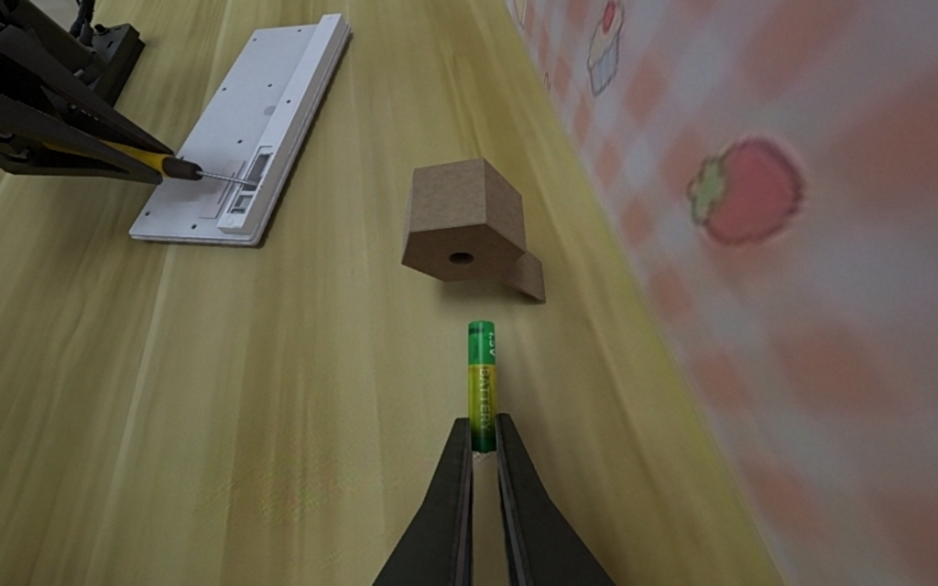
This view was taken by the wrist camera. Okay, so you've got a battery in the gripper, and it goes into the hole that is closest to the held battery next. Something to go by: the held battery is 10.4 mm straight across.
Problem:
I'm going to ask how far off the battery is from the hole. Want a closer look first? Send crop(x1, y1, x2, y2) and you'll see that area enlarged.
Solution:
crop(360, 240, 610, 490)
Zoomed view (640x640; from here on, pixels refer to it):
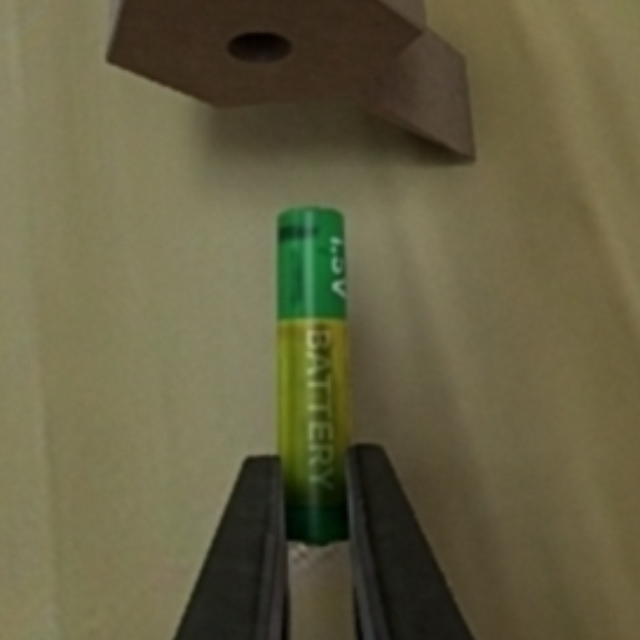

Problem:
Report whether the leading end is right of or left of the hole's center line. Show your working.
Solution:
Leading end at [310, 214], hole at [259, 48]
Gap along the axis ≈ 29.8 mm
Pushed straight in, it lands at [306, 41]
Its miss has a component of 46.6 px right
Scale that way ≈ 5.9 px/mm
Offset = 46.6 / 5.9 = 7.9 mm
Answer: right
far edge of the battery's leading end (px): [309, 221]
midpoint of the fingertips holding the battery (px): [314, 477]
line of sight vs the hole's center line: 62°
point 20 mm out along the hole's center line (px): [259, 159]
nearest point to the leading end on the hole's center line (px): [259, 218]
